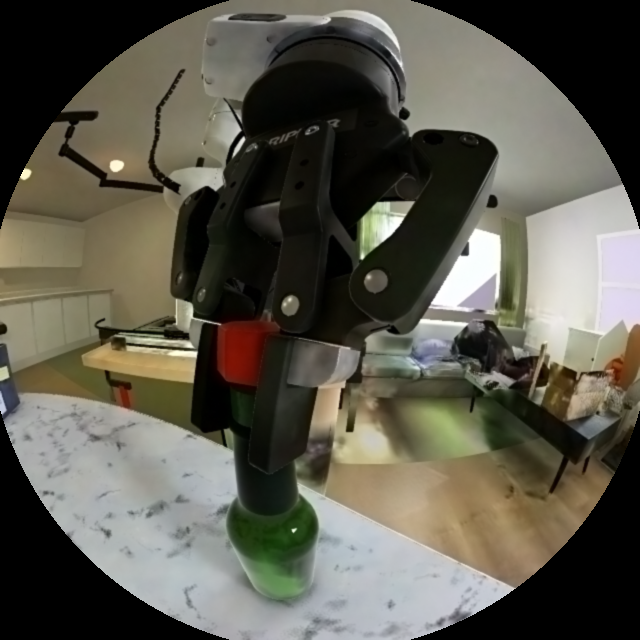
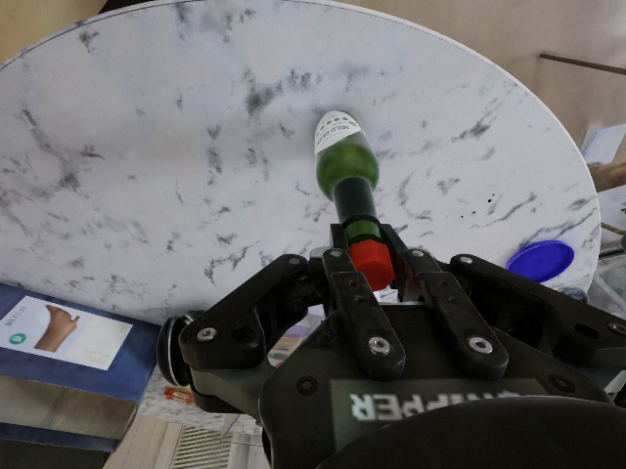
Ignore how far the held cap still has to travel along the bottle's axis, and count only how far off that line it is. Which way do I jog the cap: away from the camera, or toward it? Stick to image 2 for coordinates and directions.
toward
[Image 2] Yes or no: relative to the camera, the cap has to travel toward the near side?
Yes
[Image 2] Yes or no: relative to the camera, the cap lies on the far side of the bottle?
Yes
